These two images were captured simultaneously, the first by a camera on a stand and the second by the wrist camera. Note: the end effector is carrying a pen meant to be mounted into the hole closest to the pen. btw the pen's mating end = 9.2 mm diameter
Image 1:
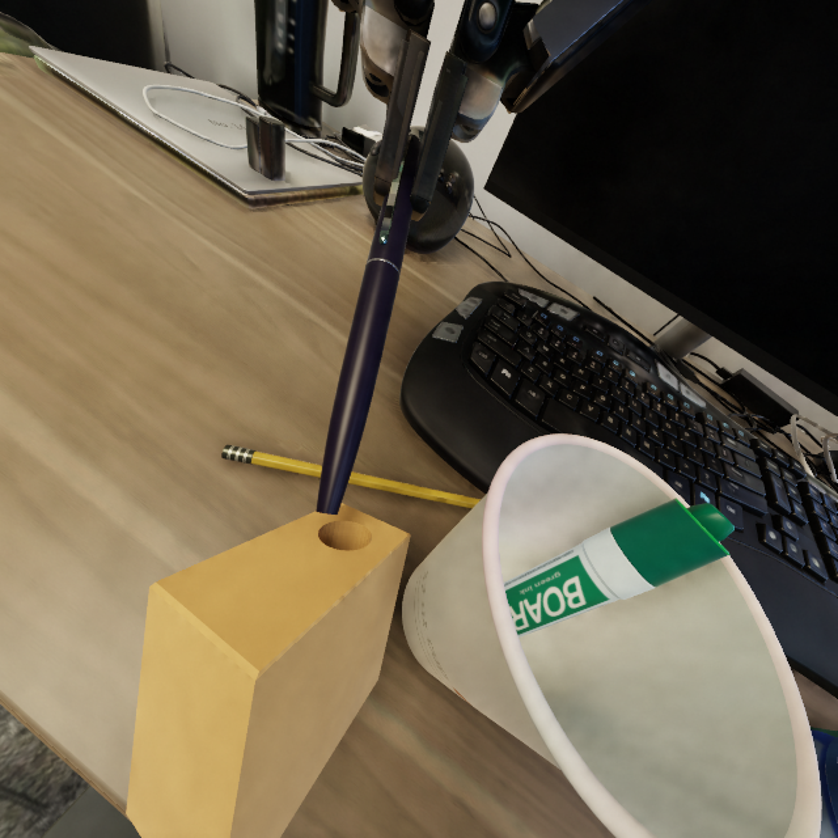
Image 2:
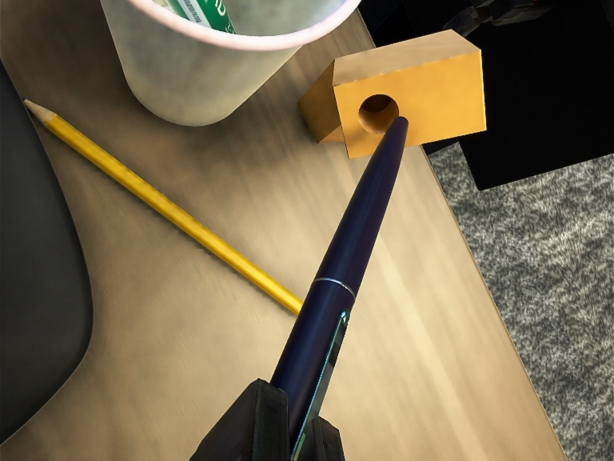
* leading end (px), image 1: [326, 513]
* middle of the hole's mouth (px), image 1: [345, 534]
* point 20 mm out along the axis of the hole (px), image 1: [359, 461]
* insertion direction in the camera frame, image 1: [-0.21, 0.97, 0.13]
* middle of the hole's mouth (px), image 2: [378, 114]
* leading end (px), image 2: [400, 123]
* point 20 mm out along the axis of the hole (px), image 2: [382, 134]
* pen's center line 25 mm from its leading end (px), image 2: [381, 170]
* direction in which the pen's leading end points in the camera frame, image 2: [0.35, -0.70, 0.63]
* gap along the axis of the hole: 7 mm
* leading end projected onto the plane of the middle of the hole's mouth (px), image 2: [398, 116]
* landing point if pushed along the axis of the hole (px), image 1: [321, 541]

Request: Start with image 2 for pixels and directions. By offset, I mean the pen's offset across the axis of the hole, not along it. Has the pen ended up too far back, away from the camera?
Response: Yes

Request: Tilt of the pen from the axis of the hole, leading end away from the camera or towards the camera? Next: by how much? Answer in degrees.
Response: 10.6° towards

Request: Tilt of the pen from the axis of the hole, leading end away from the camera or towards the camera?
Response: towards

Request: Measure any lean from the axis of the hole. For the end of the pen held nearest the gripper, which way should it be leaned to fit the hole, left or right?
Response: right
